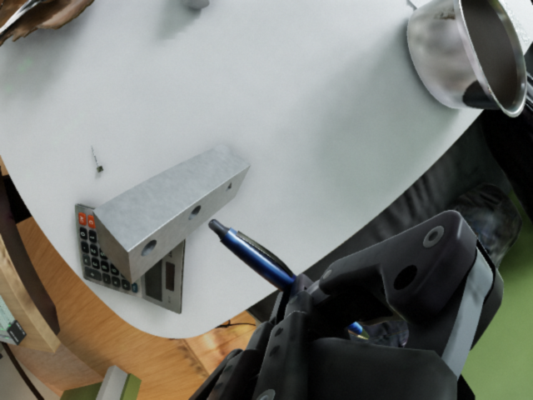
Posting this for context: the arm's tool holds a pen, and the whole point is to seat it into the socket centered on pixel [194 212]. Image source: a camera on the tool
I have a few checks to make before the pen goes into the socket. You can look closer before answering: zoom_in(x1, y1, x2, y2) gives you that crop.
zoom_in(160, 150, 290, 280)
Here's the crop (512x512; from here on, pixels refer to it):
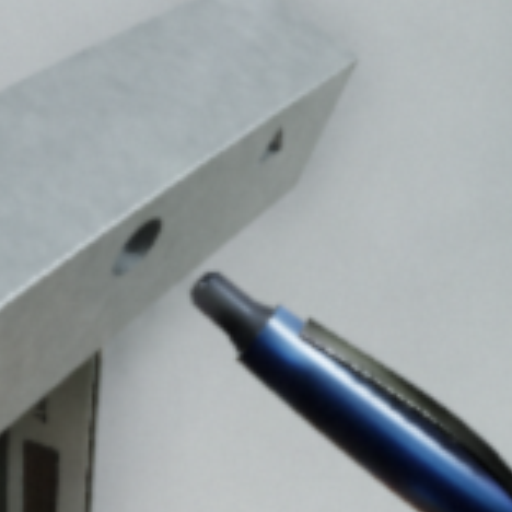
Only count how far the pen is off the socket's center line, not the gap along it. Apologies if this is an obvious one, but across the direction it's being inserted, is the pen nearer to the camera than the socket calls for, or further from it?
nearer
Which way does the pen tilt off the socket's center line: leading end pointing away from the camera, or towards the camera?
towards
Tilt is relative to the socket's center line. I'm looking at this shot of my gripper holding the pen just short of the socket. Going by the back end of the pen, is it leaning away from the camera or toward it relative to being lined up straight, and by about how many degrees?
Away from the camera, 13°
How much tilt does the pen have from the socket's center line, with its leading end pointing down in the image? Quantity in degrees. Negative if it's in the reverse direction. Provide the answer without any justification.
-1
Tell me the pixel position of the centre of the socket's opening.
(137, 247)
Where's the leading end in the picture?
(197, 280)
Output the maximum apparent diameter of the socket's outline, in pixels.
73
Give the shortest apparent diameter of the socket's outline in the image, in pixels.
23
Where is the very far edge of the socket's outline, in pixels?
(146, 254)
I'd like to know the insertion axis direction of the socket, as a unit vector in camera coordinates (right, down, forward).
[-0.80, -0.59, 0.11]
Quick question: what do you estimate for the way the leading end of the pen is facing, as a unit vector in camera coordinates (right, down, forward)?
[-0.76, -0.64, -0.11]
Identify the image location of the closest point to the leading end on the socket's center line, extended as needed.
(212, 308)
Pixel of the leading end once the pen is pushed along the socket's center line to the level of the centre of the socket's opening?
(113, 211)
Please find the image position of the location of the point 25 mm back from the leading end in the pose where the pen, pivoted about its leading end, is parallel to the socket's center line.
(339, 392)
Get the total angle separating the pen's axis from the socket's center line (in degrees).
13
